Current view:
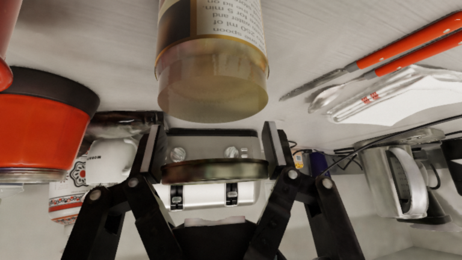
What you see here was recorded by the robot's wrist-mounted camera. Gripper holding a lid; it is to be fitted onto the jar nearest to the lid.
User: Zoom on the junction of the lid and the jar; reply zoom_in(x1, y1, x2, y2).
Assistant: zoom_in(130, 10, 330, 210)
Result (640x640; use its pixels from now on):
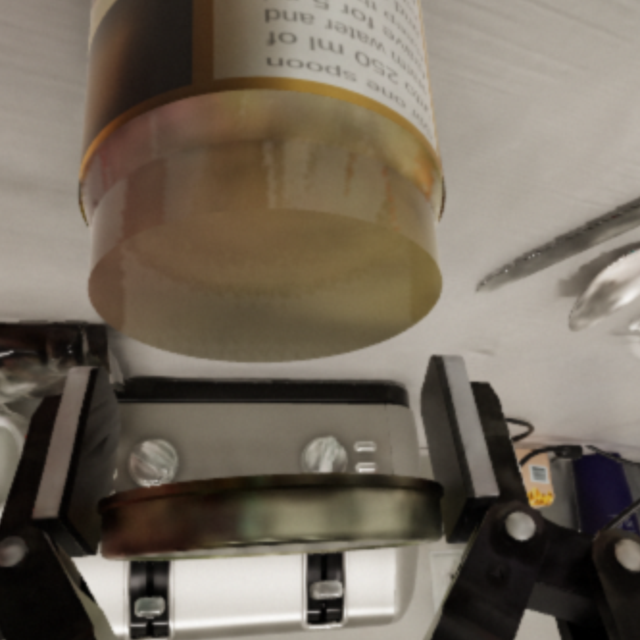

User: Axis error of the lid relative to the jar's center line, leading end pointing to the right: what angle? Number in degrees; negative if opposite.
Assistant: 0.0

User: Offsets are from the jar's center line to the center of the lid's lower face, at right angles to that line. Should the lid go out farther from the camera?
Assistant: No

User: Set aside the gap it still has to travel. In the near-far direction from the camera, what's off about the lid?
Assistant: It's too far from the camera.

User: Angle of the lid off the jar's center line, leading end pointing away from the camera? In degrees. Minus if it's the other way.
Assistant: -0.5
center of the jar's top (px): [269, 305]
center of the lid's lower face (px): [274, 498]
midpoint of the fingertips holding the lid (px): [271, 355]
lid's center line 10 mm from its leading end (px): [275, 544]
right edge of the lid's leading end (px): [437, 490]
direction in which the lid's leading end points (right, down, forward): [-0.06, -0.96, 0.29]
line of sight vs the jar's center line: 65.4 degrees

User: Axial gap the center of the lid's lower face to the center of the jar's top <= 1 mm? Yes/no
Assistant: no
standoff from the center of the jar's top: 34.0 mm
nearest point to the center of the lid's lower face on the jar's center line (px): [275, 479]
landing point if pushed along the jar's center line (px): [269, 356]
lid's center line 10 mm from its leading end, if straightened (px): [275, 544]
